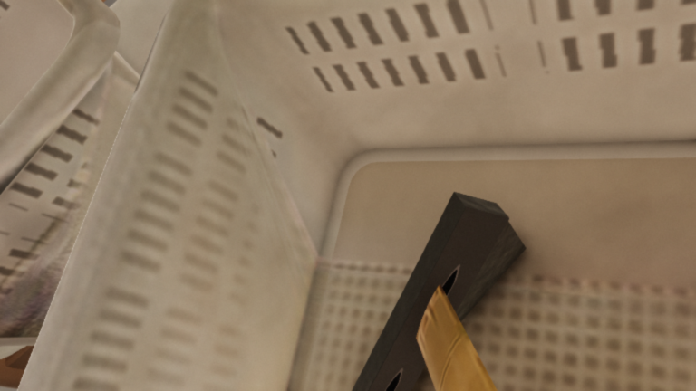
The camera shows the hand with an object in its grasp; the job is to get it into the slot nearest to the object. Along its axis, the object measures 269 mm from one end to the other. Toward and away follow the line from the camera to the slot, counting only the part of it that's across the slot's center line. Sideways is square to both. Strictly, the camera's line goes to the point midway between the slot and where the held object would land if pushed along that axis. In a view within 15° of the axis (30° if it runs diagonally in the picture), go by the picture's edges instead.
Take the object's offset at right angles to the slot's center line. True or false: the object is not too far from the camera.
True
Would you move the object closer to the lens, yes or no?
No
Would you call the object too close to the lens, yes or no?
Yes
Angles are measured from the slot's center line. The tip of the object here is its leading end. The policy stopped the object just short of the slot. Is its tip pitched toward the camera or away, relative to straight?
Its tip is pitched away from the camera.
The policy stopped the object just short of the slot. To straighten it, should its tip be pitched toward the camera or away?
Its tip should be pitched toward the camera.
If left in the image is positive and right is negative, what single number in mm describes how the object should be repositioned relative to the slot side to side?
-11.8 mm
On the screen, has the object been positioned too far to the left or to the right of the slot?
It has been positioned too far to the left.
